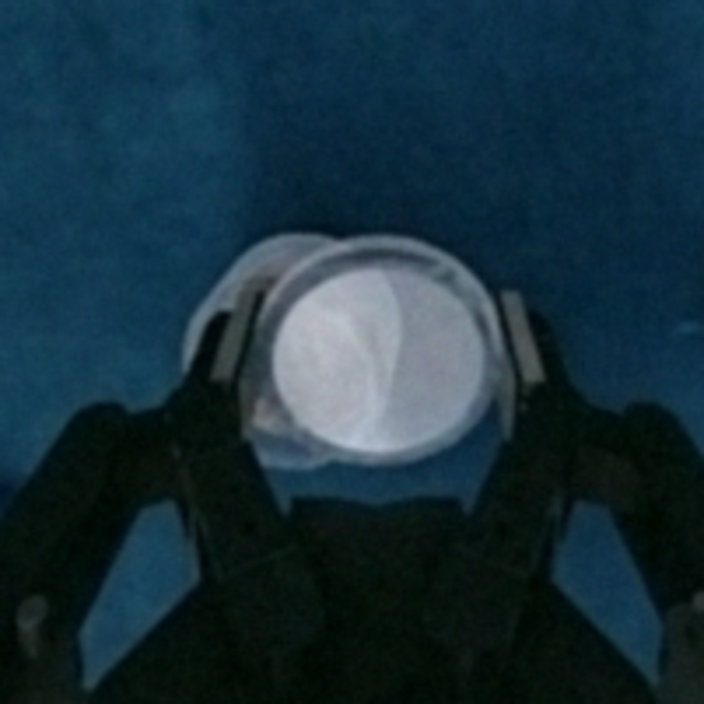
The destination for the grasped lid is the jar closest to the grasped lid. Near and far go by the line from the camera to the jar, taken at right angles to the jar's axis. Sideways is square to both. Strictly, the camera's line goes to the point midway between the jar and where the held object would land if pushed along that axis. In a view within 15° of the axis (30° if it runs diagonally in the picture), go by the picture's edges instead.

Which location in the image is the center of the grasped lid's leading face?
(378, 345)

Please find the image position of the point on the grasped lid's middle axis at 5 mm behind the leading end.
(378, 358)

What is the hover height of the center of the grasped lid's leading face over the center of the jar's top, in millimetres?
9.7 mm

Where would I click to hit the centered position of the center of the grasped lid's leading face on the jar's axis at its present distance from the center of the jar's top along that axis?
(267, 407)

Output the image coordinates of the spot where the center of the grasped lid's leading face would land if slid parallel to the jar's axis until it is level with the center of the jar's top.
(384, 325)

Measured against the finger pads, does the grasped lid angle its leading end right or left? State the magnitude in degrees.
Unclear from this view: probably between 11° left and 18° right. A closer look or another angle would help.

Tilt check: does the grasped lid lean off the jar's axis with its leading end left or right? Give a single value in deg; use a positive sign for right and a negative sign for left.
-9

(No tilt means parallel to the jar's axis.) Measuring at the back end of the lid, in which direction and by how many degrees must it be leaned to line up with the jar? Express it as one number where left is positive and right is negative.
+9°

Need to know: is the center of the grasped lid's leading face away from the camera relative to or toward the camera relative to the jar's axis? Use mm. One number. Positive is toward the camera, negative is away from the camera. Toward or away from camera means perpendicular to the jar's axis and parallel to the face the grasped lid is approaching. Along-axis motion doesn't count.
+29.8
